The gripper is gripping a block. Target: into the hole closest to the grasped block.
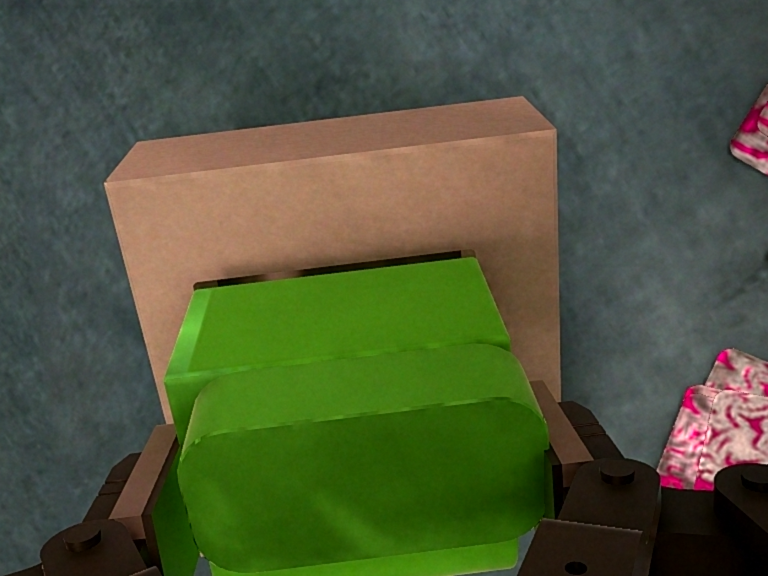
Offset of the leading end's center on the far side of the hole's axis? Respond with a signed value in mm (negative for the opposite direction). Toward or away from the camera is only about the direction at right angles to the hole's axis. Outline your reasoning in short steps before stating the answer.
Leading end at (352, 396), hole at (351, 390)
Gap along the axis ≈ 9.3 mm
Pushed straight in, it lands at (351, 375)
Its miss has a component of 14.3 px toward the camera
Scale that way ≈ 3.57 px/mm
Offset = 14.3 / 3.57 = 4.0 mm
Answer: -4.0

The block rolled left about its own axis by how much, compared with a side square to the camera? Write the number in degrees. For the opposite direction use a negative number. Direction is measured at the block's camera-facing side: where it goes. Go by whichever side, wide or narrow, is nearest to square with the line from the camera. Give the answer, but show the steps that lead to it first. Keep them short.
Across its leading end, its midline runs from (219, 412) to (484, 380)
Square to the camera, that would run from (218, 404) to (484, 389)
So it's rolled about 4° left
Answer: +4

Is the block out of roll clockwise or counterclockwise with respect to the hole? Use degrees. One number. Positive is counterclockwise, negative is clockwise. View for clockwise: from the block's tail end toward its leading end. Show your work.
Across its leading end, its midline runs from (219, 412) to (484, 380)
Matched to the hole, that would run from (219, 412) to (484, 380)
So it's rolled about 0°
Answer: 0

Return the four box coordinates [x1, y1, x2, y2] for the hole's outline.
[192, 248, 489, 513]

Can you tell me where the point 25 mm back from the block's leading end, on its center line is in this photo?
(355, 463)

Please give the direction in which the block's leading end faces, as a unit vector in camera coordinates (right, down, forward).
[-0.06, -0.42, 0.90]

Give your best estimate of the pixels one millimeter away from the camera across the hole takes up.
3.5

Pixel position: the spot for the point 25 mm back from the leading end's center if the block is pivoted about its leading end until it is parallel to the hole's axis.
(355, 463)
